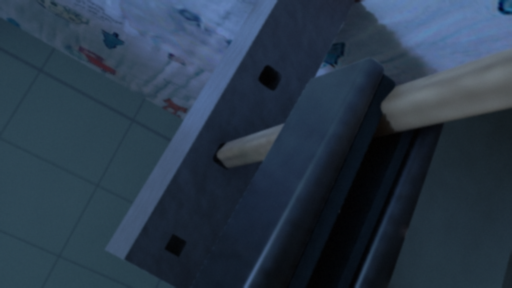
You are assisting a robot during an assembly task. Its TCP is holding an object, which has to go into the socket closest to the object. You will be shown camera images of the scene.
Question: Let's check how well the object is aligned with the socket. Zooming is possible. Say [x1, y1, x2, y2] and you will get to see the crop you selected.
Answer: [170, 100, 270, 200]
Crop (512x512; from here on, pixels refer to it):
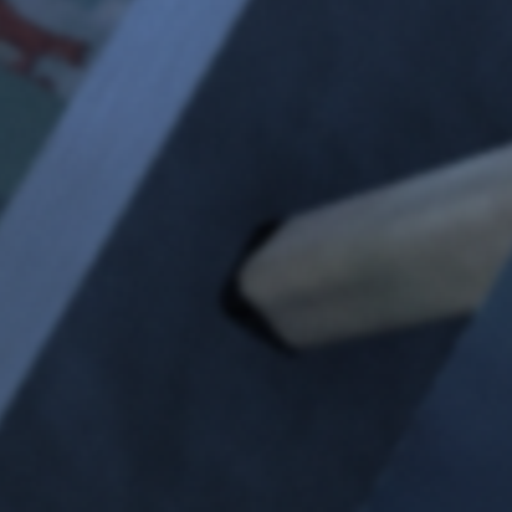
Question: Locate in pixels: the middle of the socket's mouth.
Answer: (286, 289)
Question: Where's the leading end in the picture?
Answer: (290, 285)
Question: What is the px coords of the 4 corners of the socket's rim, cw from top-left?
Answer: (266, 210), (359, 271), (306, 368), (210, 307)
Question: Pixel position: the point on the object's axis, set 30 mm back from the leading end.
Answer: (488, 231)
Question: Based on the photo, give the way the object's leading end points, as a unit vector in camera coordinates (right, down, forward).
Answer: [-0.41, 0.12, 0.91]
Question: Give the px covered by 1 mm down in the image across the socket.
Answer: 14.6
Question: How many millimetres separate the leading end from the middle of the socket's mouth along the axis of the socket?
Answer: 10.4 mm
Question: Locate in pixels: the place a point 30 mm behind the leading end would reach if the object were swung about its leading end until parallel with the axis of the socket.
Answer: (478, 224)
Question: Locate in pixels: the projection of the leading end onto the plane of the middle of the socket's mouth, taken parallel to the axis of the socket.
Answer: (238, 302)
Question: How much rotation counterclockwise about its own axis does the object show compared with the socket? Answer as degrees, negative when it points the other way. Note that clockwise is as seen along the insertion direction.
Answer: -15
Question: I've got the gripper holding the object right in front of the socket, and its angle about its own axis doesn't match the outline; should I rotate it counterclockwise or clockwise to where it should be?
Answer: Rotate it 15° counterclockwise.
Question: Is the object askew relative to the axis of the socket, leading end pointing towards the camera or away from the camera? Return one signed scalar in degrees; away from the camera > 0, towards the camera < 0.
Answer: -1
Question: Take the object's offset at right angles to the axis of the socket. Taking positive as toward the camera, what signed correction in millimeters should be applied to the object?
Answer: -3.6 mm
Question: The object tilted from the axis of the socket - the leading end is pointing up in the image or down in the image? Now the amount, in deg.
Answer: Up, 1 degree
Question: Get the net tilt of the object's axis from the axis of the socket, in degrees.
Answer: 1 degree
